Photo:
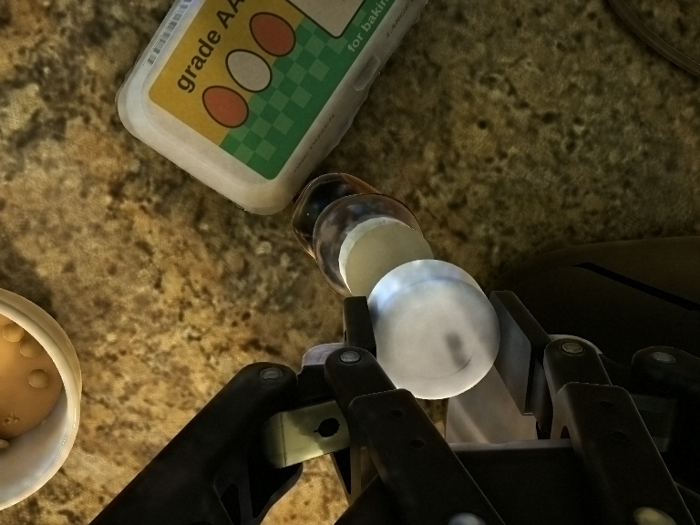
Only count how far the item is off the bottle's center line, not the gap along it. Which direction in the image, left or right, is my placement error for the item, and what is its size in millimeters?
Right, 4.0 mm
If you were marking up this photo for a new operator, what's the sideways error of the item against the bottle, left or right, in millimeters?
Right, 4.0 mm
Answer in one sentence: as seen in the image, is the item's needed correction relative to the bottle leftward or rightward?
Its needed correction is leftward.
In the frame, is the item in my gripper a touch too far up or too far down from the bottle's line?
down
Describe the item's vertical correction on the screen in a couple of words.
Move it up
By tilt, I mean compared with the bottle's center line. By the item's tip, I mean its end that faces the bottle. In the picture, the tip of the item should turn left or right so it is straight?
left
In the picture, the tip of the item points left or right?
right
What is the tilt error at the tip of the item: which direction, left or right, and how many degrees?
Right, 9°
